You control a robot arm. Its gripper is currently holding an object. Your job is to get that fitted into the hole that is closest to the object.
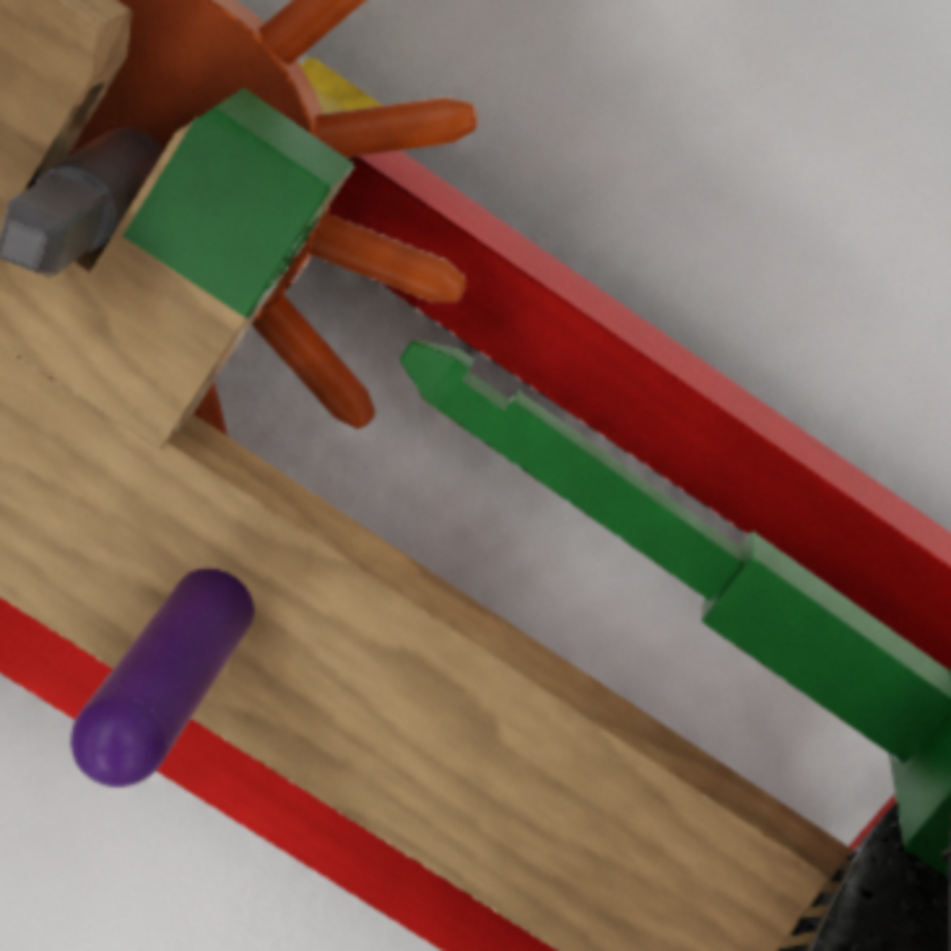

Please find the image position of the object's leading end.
(405, 349)
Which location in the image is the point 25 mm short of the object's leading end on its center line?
(629, 506)
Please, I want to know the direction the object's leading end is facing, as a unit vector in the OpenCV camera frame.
[-0.80, -0.58, -0.15]
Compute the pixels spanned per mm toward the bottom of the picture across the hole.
11.0
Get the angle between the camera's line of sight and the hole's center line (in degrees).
87
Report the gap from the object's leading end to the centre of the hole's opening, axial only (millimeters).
13.2
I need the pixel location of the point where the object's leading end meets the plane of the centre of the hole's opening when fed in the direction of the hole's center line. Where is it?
(281, 266)
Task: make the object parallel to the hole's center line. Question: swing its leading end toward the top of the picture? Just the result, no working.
no
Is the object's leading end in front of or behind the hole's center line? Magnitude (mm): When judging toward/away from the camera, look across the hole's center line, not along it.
Unclear from this view: probably between 13.0 mm in front and 5.0 mm behind. I'd look again from closer, or from another side.
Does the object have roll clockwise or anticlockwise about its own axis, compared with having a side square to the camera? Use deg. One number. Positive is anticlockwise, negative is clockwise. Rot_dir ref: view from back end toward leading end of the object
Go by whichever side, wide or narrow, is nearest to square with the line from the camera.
16
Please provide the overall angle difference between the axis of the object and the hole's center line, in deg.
2
